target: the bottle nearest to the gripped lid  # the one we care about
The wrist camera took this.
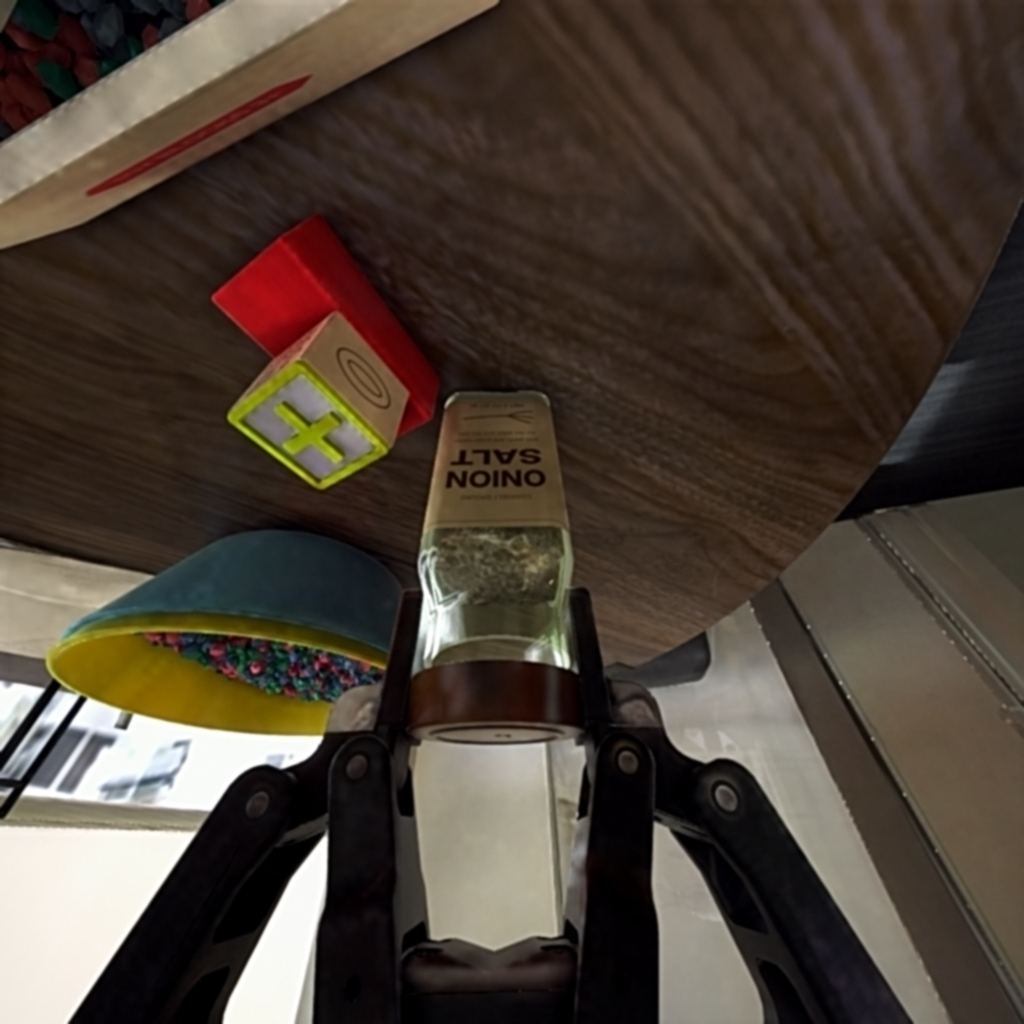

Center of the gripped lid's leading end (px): (497, 683)
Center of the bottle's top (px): (497, 666)
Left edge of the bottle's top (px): (423, 666)
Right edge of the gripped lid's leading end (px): (581, 683)
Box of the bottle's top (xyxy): [424, 635, 570, 689]
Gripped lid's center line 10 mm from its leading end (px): (497, 725)
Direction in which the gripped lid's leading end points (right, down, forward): [-0.01, -0.80, 0.60]
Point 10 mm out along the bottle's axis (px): (497, 707)
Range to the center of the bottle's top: 10.8 cm
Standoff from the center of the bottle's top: 3.0 mm
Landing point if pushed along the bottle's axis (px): (497, 671)

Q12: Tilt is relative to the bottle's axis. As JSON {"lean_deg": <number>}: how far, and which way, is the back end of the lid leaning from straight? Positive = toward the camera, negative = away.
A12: {"lean_deg": -5}

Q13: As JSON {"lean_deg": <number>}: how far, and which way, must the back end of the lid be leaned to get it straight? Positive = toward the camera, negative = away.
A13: {"lean_deg": 5}

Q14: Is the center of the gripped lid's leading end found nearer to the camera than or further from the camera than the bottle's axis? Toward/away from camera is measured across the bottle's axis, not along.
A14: Further

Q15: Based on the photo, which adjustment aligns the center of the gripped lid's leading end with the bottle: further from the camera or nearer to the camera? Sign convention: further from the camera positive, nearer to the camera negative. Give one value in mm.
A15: -4.2
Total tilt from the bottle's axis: 5°
